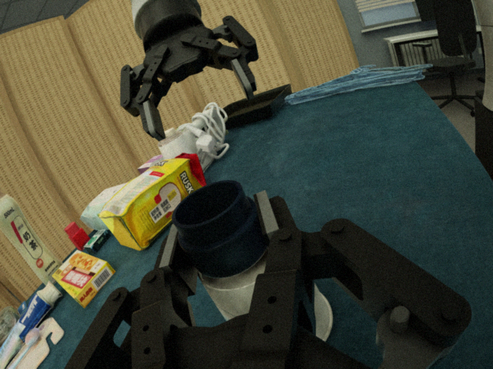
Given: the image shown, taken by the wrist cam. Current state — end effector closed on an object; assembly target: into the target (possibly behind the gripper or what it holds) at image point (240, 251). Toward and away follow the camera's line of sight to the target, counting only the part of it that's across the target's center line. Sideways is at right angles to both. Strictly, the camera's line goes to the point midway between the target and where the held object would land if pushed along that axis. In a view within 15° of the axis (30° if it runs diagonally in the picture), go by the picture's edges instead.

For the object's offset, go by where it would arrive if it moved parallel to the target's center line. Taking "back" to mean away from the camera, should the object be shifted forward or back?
back
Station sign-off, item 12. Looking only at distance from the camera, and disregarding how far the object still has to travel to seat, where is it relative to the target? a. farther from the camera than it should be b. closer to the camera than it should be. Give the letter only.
b
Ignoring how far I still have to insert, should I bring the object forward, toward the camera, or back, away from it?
I should bring it back.
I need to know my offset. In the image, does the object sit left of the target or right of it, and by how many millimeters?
Left of it, 3.2 mm
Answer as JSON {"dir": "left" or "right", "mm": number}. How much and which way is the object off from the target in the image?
{"dir": "left", "mm": 3.2}
